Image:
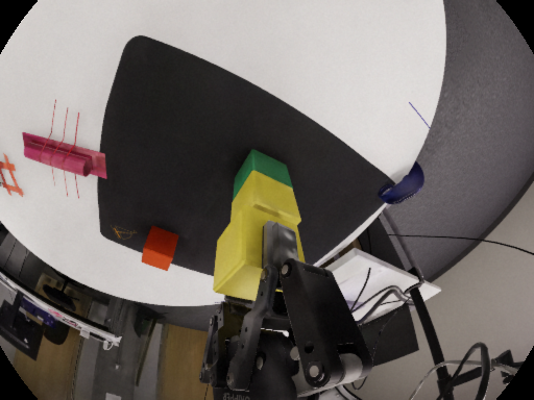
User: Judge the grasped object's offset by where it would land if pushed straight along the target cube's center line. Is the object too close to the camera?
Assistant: Yes.
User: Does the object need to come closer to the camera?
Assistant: No.
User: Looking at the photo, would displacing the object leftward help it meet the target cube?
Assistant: No
